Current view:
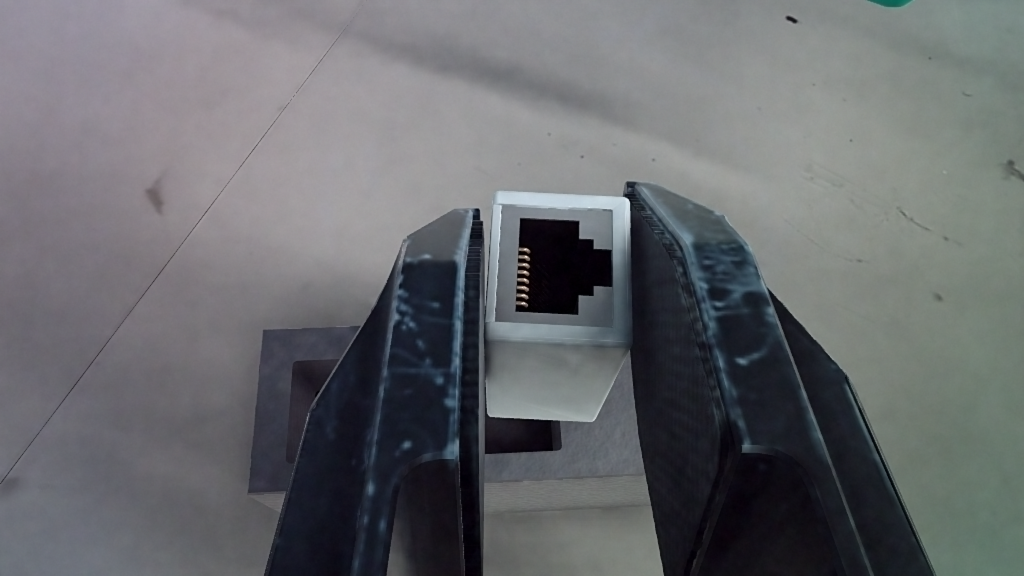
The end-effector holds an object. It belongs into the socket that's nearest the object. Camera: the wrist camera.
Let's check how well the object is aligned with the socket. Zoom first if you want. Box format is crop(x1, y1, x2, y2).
crop(330, 176, 730, 576)
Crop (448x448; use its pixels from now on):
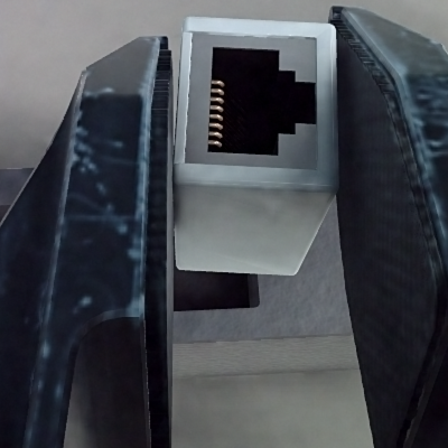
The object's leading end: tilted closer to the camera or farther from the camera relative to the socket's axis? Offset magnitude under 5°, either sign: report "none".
none
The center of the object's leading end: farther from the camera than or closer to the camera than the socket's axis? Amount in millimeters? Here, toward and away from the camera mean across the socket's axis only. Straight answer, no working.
closer, 2.6 mm
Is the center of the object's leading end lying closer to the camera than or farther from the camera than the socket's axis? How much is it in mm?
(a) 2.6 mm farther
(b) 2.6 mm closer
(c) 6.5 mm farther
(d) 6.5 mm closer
b
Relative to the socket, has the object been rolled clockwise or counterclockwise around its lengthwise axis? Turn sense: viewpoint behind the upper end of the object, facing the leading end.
clockwise
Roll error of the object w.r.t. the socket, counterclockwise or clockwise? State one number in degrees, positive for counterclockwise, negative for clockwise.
-5.7
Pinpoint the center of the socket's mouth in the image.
(205, 251)
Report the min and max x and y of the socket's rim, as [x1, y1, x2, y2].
[153, 194, 260, 312]
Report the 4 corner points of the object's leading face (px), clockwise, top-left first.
(183, 140), (297, 146), (297, 277), (175, 270)
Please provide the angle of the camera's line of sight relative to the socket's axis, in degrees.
16.0°
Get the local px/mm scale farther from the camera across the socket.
5.4
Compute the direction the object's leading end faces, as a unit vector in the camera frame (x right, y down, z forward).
[-0.02, 0.41, 0.91]
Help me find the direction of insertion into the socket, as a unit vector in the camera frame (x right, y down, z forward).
[-0.02, 0.42, 0.91]
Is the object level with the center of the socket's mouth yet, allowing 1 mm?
no
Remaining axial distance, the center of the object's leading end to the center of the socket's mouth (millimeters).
33.9 mm
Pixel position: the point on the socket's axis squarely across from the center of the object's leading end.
(210, 185)
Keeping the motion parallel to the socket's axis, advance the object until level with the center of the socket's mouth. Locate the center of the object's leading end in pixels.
(227, 268)
